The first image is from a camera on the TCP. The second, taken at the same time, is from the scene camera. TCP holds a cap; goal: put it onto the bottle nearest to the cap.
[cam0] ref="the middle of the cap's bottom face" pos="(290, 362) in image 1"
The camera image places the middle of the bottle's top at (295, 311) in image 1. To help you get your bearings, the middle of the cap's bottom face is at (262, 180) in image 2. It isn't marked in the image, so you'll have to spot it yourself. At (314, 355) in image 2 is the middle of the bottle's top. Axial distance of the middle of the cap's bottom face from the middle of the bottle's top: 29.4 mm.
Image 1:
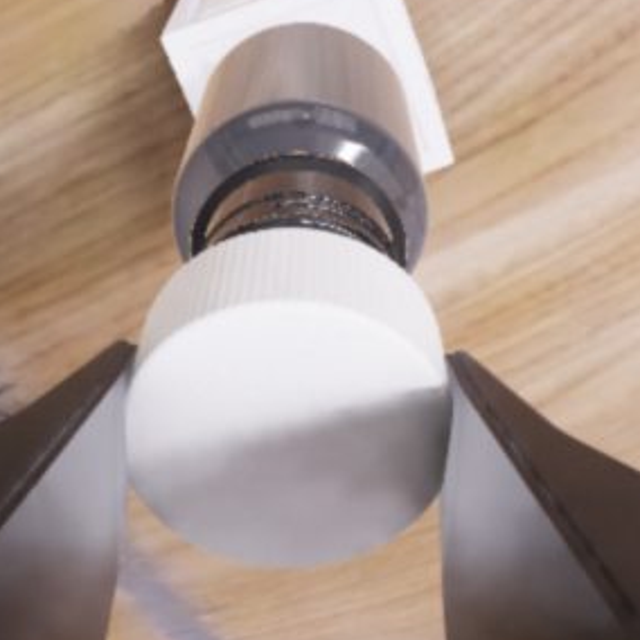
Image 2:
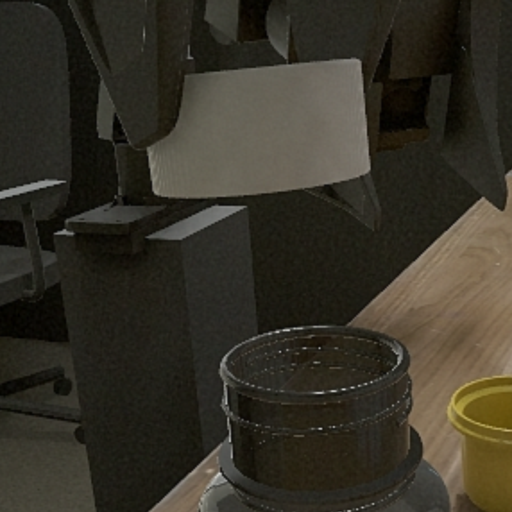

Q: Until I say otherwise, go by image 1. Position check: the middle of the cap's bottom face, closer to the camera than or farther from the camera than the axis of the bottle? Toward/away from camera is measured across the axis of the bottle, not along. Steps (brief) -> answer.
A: Image 1: leading end at (290, 362), bottle at (295, 311)
Image 2: leading end at (262, 180), bottle at (314, 355)
Let g be the gap along the axis, d the offset away from image 1's camera, and s the offset to the right in image 1
s ≈ -0.3 mm
In image 1 it looks 6.4 mm out along the axis: 0.55 g + 0.84 d = 6.4
In image 2 it looks 30.8 mm out along the axis: 0.93 g - 0.29 d + 0.22 s = 30.8
Solving: g = 29.5 mm, d = -11.7 mm
Answer: closer
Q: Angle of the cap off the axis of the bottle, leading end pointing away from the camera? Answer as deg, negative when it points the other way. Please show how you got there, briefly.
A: If it were straight, the cap would be seen about 36° from end-on
It's seen about 32° from end-on
Its tail end leans 36 - 32 = 4° closer to the camera, so its leading end points farther from the camera
Answer: +4
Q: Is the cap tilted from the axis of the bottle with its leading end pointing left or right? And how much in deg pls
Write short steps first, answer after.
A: Leading end at (290, 362)
10 mm back along its center line: (288, 407)
If it were straight, that would be at (287, 412)
The difference has a component of 0.6 px right
At about 8.68 px/mm, that's 0.6 / 8.68 = 0.1 mm
Its tail end leans asin(0.1 / 10) = 1° that way, so its leading end points left
Answer: left, 1°
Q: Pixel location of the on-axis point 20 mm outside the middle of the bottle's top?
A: (291, 389)
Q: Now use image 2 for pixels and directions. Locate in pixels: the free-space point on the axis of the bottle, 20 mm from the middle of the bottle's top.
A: (307, 244)
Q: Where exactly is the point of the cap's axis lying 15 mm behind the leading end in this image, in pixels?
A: (252, 90)
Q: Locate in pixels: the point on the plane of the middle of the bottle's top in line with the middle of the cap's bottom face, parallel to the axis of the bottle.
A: (274, 340)
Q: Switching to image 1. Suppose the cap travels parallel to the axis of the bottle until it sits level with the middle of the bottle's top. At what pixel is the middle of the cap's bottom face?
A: (296, 246)
